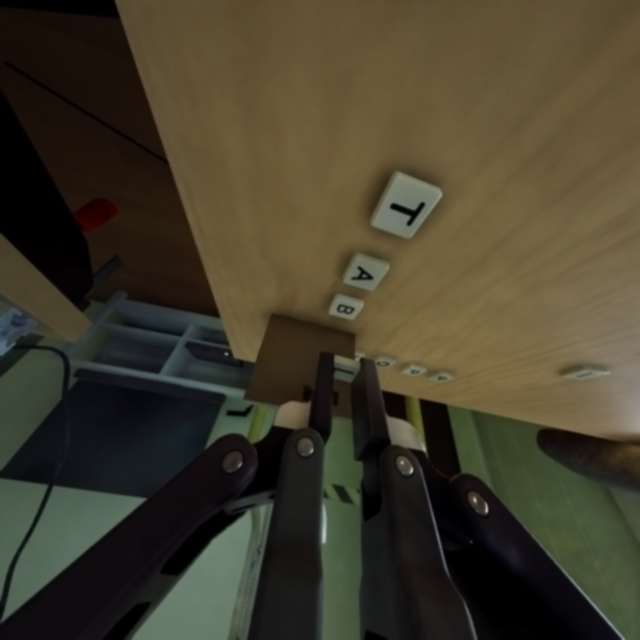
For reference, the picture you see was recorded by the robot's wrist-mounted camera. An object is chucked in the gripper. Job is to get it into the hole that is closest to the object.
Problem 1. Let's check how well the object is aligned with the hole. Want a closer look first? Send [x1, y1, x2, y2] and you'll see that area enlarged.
[280, 340, 380, 440]
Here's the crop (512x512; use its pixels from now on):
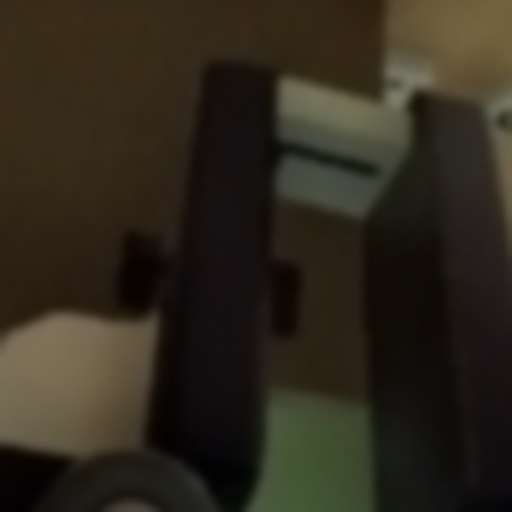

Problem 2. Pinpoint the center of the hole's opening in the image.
(210, 284)

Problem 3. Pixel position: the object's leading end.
(301, 185)

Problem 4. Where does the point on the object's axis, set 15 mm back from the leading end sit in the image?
(333, 126)

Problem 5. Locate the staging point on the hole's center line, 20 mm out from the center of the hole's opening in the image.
(257, 250)

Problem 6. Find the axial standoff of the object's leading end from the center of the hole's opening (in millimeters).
26.5 mm

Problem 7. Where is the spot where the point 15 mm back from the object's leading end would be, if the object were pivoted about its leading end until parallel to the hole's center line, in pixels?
(354, 143)

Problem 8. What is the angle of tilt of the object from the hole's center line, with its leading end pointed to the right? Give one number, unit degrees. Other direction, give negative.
7

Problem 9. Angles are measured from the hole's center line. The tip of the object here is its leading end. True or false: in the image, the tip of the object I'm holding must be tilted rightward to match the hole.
False

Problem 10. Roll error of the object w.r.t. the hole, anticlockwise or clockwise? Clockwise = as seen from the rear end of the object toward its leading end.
clockwise

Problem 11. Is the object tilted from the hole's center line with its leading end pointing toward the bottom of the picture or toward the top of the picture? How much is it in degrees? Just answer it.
down, 6°

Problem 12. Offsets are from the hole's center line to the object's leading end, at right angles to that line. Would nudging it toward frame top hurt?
Yes

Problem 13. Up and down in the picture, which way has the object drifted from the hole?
Up

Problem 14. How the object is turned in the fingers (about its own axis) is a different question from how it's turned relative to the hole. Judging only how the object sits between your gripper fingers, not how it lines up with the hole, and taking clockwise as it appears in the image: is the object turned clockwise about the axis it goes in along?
Yes

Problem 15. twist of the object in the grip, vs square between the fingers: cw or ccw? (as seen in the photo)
cw

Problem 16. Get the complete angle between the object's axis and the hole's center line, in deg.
9°
